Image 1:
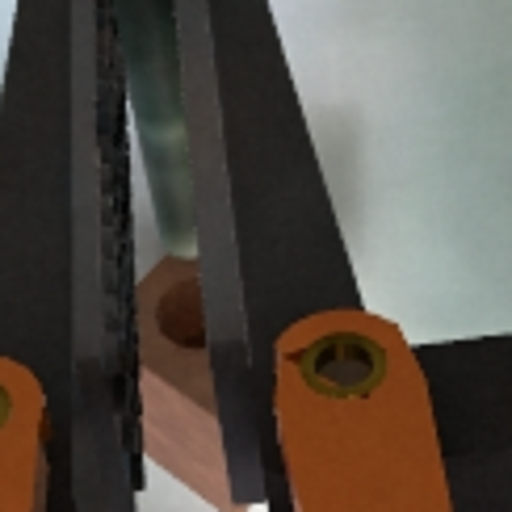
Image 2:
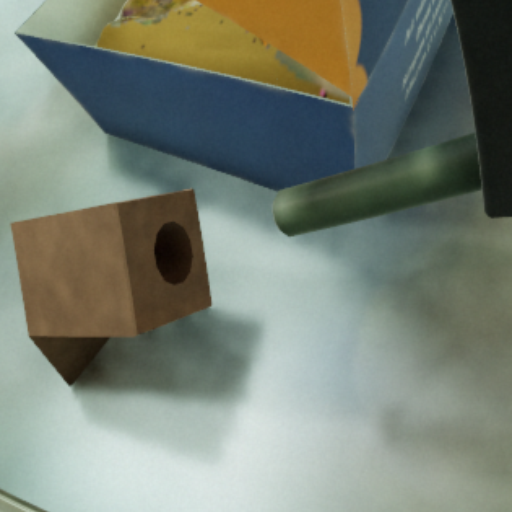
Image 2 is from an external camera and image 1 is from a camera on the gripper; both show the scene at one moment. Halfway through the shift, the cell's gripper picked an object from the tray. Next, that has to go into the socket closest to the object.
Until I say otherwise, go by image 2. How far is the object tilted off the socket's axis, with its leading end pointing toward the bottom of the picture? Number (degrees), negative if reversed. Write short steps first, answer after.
Leading end at (282, 214)
30 mm back along its center line: (438, 172)
If it were straight, that would be at (442, 184)
The difference has a component of 12.5 px toward the top of the picture
At about 6.84 px/mm, that's 12.5 / 6.84 = 1.8 mm
Its rear end leans asin(1.8 / 30) = 3° that way, so its leading end points toward the bottom of the picture
Answer: 3

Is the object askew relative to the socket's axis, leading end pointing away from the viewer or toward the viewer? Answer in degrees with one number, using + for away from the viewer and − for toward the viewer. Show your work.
If it were straight, the object would be seen about 62° from end-on
It's seen about 60° from end-on
Its rear end leans 62 - 60 = 2° toward the viewer, so its leading end points away from the viewer
Answer: 2

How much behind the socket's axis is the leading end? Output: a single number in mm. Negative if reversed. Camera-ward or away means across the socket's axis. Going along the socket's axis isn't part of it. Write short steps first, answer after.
Image 2: leading end at (282, 214), socket at (174, 253)
Image 1: leading end at (189, 236), socket at (197, 312)
Let g be the gap along the axis, d the offset away from image 2's camera, and s the offset downward in image 2
s ≈ -4.2 mm
In image 2 it looks 20.0 mm out along the axis: 0.79 g + 0.61 d + 0.01 s = 20.0
In image 1 it looks 0.2 mm across the axis (right is positive): -0.62 d + 0.78 s = 0.2
Solving: g = 29.7 mm, d = -5.6 mm
Answer: -5.6
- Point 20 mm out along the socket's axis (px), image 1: (187, 236)
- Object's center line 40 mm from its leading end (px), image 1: (156, 52)
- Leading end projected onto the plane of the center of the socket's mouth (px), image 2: (154, 234)
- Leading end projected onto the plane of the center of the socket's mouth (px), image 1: (204, 352)

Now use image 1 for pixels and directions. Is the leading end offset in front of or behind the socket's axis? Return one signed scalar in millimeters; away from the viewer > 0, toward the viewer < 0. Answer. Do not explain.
-7.1

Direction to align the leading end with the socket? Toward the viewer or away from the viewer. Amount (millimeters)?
Away, 7.1 mm

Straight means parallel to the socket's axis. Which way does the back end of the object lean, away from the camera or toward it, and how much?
Toward the camera, 4 degrees.

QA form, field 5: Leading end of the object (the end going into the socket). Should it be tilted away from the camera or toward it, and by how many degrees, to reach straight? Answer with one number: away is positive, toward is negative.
-4°
